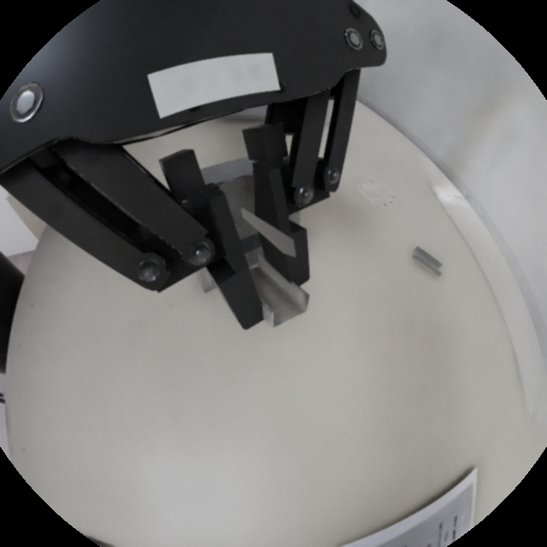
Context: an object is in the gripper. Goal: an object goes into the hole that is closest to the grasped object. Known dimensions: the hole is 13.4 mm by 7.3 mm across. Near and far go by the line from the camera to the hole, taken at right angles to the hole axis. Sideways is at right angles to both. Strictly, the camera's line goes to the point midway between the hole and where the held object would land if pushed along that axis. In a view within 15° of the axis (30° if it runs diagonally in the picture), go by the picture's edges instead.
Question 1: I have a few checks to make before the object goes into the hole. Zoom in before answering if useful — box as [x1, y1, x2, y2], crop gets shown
[190, 200, 340, 350]
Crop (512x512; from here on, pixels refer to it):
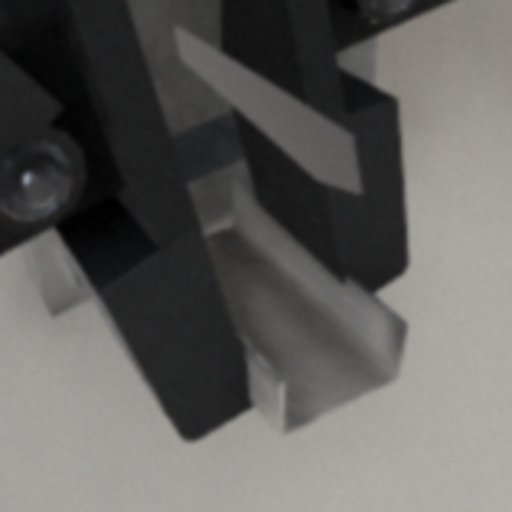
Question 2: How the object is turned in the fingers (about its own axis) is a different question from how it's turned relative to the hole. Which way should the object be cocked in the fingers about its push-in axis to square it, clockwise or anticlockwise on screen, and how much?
anticlockwise, 13°
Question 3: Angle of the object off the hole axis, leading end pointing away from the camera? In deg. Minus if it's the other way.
6
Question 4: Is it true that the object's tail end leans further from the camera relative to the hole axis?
No
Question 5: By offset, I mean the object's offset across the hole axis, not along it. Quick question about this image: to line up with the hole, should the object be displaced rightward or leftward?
It should be displaced rightward.
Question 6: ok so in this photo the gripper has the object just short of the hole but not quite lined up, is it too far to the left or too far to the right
too far to the left
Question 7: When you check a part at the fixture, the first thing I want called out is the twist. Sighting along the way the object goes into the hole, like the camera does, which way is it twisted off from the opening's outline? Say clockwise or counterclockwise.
clockwise
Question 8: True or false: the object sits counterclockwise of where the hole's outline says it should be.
False.
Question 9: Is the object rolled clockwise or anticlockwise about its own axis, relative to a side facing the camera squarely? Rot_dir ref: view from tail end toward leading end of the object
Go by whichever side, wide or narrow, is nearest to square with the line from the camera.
Clockwise
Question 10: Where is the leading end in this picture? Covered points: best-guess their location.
[185, 220]
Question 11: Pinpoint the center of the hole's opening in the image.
[200, 151]
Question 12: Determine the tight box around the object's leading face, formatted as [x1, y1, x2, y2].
[127, 177, 237, 263]
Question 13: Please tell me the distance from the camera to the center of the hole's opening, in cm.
8.7 cm
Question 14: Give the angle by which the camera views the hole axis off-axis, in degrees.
44
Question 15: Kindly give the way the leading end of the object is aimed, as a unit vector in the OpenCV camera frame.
[-0.55, -0.49, 0.68]
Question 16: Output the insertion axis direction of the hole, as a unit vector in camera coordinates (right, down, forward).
[-0.57, -0.57, 0.59]
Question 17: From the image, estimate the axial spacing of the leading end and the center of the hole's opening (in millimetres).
8.1
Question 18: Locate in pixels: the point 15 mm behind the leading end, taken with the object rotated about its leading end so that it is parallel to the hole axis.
[264, 309]
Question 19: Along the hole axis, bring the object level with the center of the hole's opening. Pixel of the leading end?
[150, 180]
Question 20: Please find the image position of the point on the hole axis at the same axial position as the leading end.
[238, 188]
